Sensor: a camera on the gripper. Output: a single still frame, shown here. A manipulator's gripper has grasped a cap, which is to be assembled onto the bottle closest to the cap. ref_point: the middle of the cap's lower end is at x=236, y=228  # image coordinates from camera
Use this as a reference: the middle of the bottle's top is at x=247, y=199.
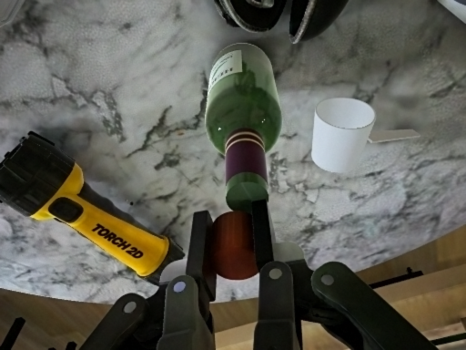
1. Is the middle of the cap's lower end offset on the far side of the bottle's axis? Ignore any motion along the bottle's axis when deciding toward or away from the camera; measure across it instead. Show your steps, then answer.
Leading end at x=236, y=228, bottle at x=247, y=199
Gap along the axis ≈ 6.0 mm
Pushed straight on, it lands at x=236, y=219
Its miss has a component of 20.6 px away from the camera
Scale that way ≈ 1.53 px/mm
Offset = 20.6 / 1.53 = 13.5 mm
Answer: Yes
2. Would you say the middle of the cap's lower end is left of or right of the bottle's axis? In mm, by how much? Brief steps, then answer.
Leading end at x=236, y=228, bottle at x=247, y=199
Gap along the axis ≈ 6.0 mm
Pushed straight on, it lands at x=236, y=219
Its miss has a component of 11.4 px left
Scale that way ≈ 2.05 px/mm
Offset = 11.4 / 2.05 = 5.6 mm
Answer: Left, 5.6 mm
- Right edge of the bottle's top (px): x=269, y=198
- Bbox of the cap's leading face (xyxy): [212, 210, 261, 245]
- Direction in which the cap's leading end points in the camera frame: [0.00, -0.61, 0.80]
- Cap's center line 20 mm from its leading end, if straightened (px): x=236, y=261
